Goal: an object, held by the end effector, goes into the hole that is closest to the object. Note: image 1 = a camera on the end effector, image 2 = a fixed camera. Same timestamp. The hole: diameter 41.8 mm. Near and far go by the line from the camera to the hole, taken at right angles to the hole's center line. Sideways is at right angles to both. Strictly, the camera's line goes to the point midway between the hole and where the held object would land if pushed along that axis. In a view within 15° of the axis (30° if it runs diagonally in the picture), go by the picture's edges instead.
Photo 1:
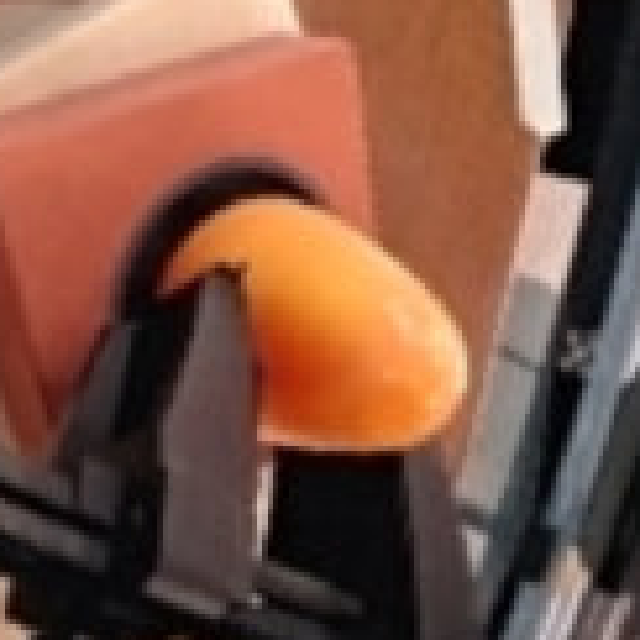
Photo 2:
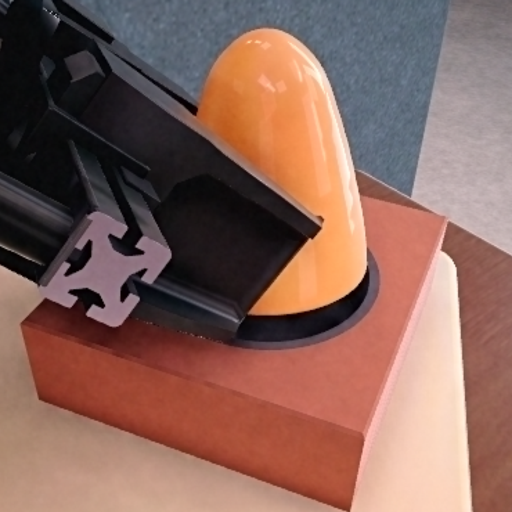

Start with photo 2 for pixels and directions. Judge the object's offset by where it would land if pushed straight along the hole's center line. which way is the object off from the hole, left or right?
right
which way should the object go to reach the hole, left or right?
left
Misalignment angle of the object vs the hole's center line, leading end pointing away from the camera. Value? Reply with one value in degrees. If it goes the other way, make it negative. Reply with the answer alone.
-8
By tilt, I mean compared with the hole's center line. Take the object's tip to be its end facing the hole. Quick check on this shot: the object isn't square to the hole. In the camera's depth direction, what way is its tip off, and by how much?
Toward the camera, 8°
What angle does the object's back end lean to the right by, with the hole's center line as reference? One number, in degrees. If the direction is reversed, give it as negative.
-4
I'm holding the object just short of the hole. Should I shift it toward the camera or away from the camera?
I should shift it away from the camera.
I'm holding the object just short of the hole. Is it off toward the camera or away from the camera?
It's off toward the camera.
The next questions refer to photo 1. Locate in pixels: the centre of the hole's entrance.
(236, 300)
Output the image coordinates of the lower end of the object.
(257, 312)
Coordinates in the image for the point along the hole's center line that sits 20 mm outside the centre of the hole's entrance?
(318, 337)
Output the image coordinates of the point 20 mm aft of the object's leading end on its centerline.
(327, 343)
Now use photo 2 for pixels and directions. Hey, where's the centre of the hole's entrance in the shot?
(265, 268)
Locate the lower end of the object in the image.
(271, 269)
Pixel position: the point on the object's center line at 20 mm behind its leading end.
(268, 173)
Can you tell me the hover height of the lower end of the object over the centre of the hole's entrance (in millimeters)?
2.2 mm
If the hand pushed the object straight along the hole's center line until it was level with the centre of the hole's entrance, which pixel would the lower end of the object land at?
(270, 277)
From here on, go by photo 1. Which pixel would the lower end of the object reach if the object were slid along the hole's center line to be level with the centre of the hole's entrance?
(249, 308)
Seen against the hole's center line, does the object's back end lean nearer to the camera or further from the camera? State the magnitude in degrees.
Nearer, 9 deg
